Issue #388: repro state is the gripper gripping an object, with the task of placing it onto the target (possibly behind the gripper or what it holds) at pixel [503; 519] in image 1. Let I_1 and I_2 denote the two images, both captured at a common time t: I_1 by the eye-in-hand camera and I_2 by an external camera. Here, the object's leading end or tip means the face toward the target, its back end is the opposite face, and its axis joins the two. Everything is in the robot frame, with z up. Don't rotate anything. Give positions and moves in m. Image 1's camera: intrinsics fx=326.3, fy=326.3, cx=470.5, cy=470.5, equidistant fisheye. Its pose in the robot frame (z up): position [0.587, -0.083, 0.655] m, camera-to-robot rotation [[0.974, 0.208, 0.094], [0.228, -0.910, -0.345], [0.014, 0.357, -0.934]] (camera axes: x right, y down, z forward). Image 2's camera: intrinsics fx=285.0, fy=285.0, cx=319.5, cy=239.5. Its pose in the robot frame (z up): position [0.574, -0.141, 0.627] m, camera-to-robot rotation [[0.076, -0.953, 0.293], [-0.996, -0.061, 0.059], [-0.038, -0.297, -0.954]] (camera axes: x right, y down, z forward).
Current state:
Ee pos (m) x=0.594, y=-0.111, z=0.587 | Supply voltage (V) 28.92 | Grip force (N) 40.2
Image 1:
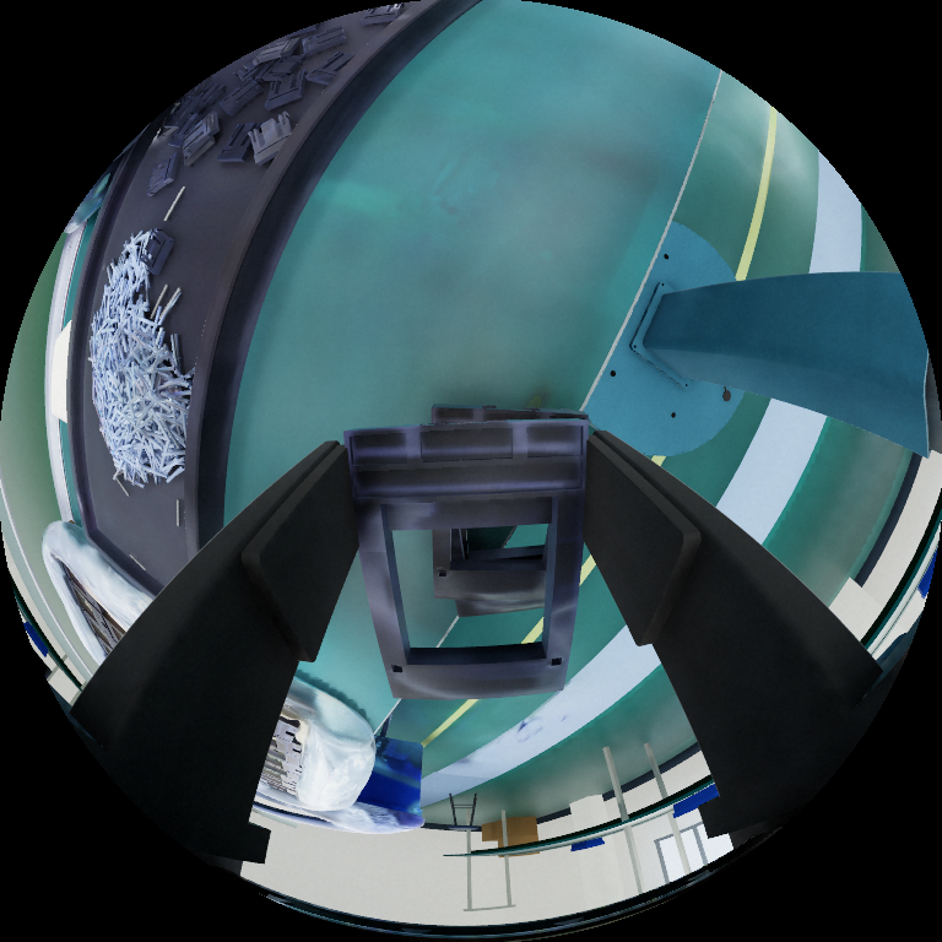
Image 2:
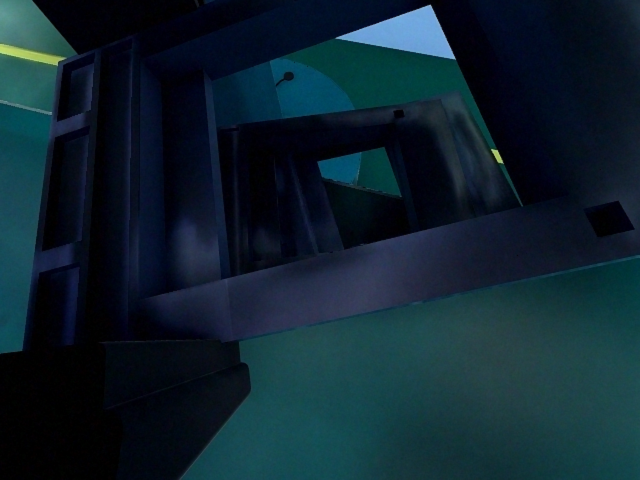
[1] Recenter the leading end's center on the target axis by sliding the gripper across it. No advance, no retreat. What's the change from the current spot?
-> x=0.012, y=-0.001, z=0.000
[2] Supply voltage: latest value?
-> 28.92 V
